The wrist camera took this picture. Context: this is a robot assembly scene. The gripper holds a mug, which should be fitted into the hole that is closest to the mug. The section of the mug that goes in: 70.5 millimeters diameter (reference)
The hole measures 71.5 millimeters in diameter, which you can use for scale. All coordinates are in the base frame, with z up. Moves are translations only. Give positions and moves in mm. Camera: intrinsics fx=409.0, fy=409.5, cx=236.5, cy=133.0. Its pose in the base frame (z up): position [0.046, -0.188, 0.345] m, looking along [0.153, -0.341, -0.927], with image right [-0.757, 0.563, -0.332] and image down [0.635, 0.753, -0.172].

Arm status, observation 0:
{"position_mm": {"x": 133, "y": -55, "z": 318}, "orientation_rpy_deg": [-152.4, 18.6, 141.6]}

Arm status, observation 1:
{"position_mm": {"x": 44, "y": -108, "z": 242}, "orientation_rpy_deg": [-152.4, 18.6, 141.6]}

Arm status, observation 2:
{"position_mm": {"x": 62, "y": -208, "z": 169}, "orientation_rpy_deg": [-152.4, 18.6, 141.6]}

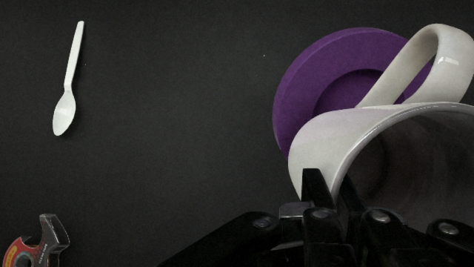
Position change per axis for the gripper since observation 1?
{"x": 18, "y": -100, "z": -73}
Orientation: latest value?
[-152.4, 18.6, 141.6]
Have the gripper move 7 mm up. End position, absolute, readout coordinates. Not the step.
{"x": 62, "y": -208, "z": 176}
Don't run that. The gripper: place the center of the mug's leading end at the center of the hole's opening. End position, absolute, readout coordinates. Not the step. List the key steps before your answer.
Now at {"x": 62, "y": -208, "z": 169}
Move by {"x": -32, "y": -19, "z": -21}
x: 62 - 32 = 30
y: -208 - 19 = -227
z: 169 - 21 = 148
So: {"x": 30, "y": -227, "z": 148}
